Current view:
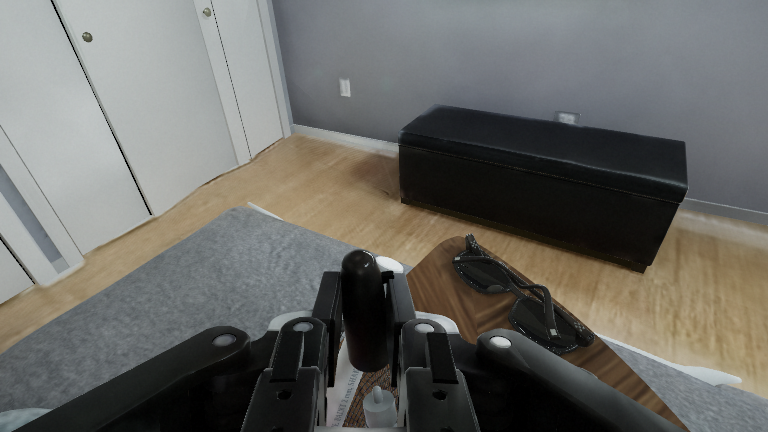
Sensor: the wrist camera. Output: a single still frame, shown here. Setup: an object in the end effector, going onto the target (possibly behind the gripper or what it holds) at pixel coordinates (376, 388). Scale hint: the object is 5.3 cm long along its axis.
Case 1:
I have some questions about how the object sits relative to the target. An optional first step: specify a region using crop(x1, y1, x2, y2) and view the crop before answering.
crop(310, 300, 430, 420)
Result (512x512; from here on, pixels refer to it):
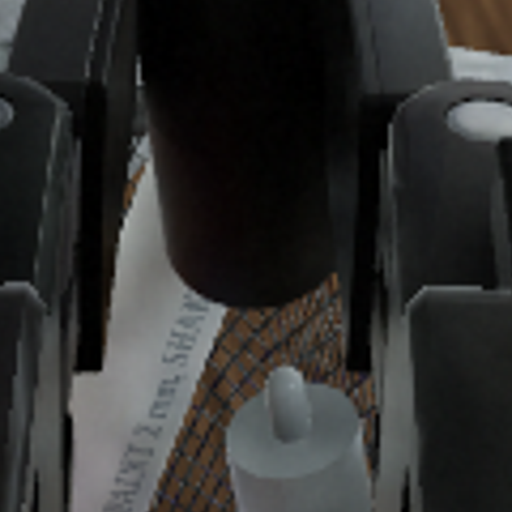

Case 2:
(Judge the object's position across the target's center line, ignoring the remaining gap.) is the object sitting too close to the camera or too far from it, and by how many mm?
too far from the camera, 2.1 mm

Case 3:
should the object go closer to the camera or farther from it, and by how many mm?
closer to the camera, 2.1 mm

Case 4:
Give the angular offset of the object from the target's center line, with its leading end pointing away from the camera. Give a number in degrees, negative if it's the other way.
0

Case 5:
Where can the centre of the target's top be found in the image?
[283, 377]

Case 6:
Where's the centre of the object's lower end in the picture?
[258, 227]

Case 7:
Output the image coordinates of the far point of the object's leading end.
[246, 151]

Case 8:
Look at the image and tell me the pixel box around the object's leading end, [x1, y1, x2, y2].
[164, 150, 353, 311]

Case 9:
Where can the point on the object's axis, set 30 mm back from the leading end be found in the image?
[230, 9]

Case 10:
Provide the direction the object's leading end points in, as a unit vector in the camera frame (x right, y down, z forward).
[0.06, 0.83, 0.55]

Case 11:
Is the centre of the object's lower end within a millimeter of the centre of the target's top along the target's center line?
No

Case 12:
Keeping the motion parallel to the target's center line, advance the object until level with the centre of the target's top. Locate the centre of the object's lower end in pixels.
[281, 360]

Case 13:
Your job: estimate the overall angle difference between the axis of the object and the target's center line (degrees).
1°
